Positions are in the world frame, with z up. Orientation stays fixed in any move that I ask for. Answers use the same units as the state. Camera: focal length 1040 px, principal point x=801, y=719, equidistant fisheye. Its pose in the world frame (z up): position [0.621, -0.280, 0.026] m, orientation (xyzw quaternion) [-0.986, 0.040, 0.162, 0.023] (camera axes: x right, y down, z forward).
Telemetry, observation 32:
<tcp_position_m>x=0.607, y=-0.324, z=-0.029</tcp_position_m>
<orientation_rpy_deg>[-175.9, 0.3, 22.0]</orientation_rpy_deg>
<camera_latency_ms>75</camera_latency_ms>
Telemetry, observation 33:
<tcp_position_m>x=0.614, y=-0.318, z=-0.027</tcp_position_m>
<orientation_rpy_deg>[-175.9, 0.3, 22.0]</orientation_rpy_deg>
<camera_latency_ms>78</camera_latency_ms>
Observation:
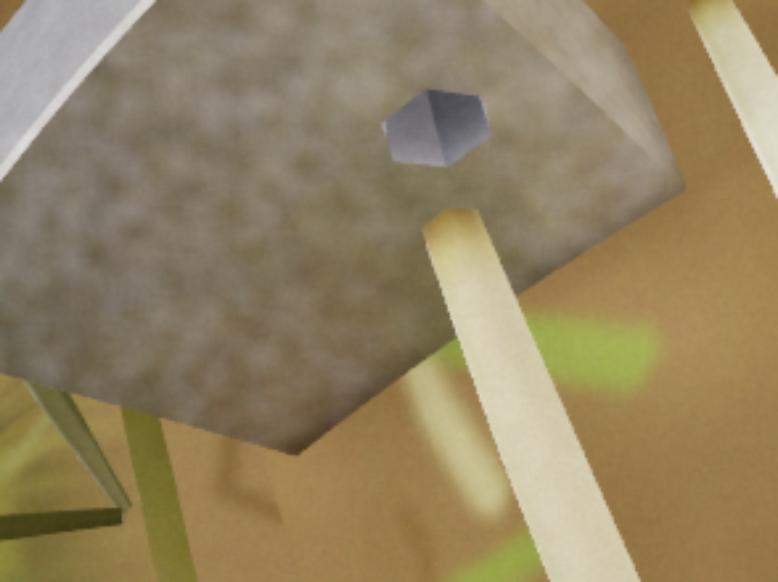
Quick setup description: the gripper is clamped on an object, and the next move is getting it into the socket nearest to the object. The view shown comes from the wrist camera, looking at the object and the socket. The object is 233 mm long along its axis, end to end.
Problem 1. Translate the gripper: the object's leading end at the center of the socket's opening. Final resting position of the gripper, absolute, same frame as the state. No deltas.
x=0.610, y=-0.307, z=-0.029
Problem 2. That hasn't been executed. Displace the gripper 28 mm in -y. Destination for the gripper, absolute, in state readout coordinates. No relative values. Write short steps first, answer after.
Now at x=0.614, y=-0.318, z=-0.027
Move by x=0.000, y=-0.028, z=0.000
x: 0.614 + 0.000 = 0.614
y: -0.318 - 0.028 = -0.346
z: -0.027 + 0.000 = -0.027
So: x=0.614, y=-0.346, z=-0.027
